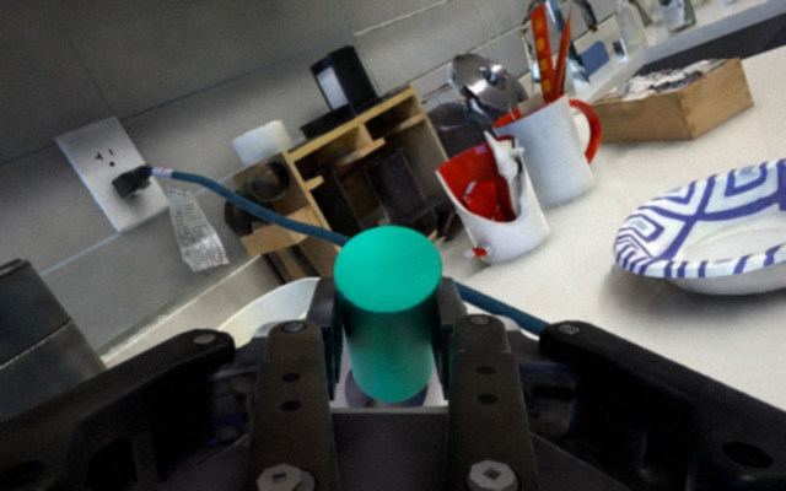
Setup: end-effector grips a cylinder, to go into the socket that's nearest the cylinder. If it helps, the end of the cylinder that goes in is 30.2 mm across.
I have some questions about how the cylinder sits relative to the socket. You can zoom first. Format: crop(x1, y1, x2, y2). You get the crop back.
crop(180, 220, 440, 480)
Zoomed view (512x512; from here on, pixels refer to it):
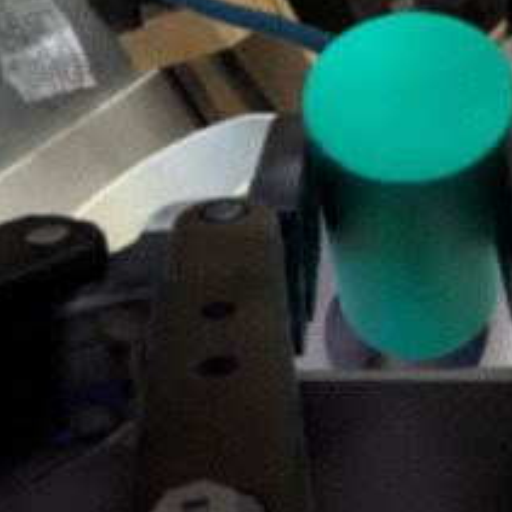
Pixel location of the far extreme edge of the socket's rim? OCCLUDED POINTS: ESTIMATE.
(380,254)
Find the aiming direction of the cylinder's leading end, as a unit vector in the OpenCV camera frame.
[0.03, 0.62, 0.78]
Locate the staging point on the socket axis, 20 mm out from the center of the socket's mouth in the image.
(389,282)
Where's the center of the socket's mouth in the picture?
(406,324)
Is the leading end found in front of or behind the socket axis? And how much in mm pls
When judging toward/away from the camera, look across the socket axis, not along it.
1 mm behind
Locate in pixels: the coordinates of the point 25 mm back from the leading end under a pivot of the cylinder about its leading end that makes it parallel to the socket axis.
(397,220)
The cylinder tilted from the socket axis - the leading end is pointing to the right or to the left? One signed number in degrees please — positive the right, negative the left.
-6
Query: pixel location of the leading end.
(419,282)
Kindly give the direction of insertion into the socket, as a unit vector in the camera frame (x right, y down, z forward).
[0.14, 0.59, 0.79]
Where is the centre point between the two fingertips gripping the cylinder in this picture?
(411,175)
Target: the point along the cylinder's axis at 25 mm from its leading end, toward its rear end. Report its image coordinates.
(414,216)
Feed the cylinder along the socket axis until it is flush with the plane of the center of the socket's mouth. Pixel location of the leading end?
(429,312)
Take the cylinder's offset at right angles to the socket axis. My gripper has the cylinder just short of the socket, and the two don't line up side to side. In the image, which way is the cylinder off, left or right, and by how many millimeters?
Right, 5 mm
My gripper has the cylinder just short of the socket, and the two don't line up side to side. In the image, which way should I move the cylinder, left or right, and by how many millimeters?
Left, 5 mm
